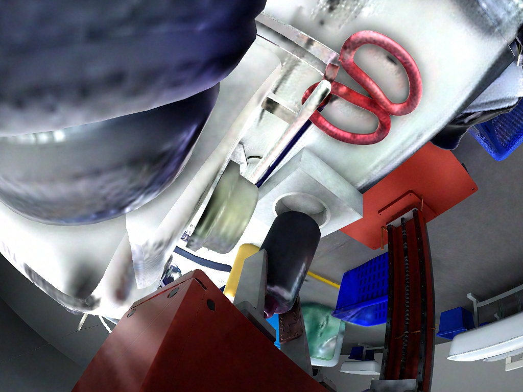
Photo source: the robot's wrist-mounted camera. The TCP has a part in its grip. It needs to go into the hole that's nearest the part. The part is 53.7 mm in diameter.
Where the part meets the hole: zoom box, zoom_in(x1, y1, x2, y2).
zoom_in(180, 160, 370, 350)
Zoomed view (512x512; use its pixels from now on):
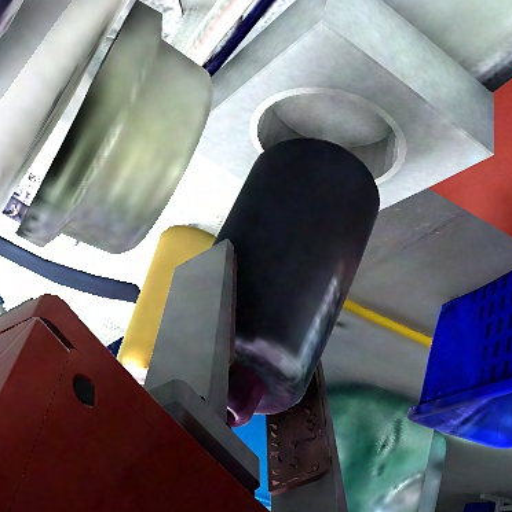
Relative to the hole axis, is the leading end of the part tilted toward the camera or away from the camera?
Away
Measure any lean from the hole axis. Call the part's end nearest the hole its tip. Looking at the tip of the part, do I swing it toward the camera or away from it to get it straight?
Toward
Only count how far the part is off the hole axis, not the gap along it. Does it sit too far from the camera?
Yes.
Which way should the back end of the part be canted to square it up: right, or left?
It should be canted right.
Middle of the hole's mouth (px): (326, 143)
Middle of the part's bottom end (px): (316, 187)
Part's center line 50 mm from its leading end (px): (277, 276)
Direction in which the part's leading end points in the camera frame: [0.38, -0.52, 0.77]
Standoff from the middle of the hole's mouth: 18.3 mm
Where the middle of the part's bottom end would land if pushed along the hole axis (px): (324, 152)
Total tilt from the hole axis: 15 deg
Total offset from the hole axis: 6.7 mm
